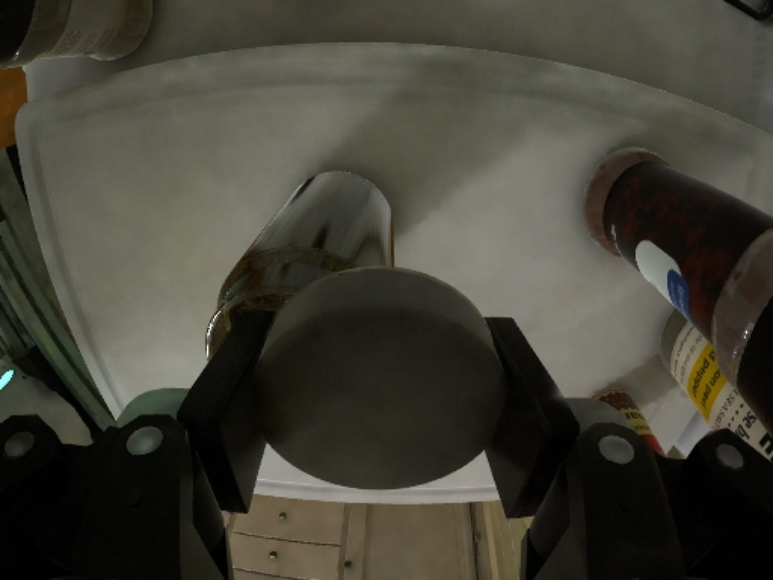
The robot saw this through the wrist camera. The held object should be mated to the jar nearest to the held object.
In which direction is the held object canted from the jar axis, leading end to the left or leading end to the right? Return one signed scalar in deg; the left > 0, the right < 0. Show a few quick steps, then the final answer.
Leading end at (378, 371)
10 mm back along its center line: (379, 407)
If it were straight, that would be at (377, 408)
The difference has a component of 1.0 px to the right
At about 5.67 px/mm, that's 1.0 / 5.67 = 0.2 mm
Its rear end leans asin(0.2 / 10) = 1° that way, so its leading end points to the left
Answer: 1
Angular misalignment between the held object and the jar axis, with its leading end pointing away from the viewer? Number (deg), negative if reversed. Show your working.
If it were straight, the held object would be seen about 42° from end-on
It's seen about 40° from end-on
Its rear end leans 42 - 40 = 2° toward the viewer, so its leading end points away from the viewer
Answer: 2
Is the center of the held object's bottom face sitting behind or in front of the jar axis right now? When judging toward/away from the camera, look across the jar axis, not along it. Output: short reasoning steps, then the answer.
Leading end at (378, 371), jar at (292, 368)
Gap along the axis ≈ 2.5 mm
Pushed straight on, it lands at (379, 362)
Its miss has a component of 20.5 px toward the viewer
Scale that way ≈ 3.66 px/mm
Offset = 20.5 / 3.66 = 5.6 mm
Answer: in front
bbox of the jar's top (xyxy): [204, 286, 385, 428]
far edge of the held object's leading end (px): (360, 443)
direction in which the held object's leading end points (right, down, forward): [-0.02, -0.47, 0.88]
